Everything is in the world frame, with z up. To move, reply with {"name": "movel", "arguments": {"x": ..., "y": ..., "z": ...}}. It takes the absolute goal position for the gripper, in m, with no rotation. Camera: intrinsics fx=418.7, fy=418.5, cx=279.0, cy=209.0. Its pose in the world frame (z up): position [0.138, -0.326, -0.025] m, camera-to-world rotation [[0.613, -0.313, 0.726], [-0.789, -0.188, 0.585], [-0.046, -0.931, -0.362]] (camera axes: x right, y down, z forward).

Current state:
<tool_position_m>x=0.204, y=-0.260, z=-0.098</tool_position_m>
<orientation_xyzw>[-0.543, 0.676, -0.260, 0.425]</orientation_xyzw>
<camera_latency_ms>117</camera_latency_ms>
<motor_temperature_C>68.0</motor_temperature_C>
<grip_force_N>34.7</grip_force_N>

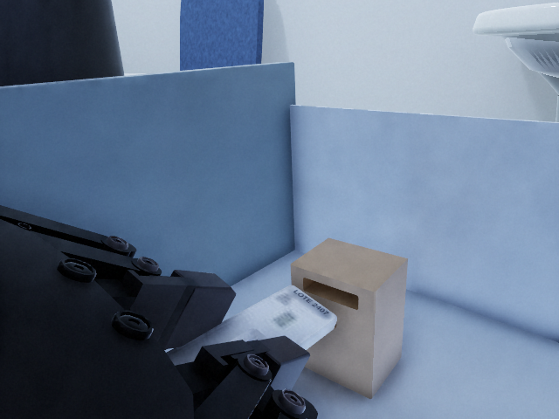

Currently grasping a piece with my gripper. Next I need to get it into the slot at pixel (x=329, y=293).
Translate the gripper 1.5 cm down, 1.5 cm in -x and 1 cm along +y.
{"name": "movel", "arguments": {"x": 0.189, "y": -0.250, "z": -0.113}}
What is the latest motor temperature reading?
68.0 C
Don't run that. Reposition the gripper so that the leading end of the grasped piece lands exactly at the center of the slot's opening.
{"name": "movel", "arguments": {"x": 0.207, "y": -0.265, "z": -0.093}}
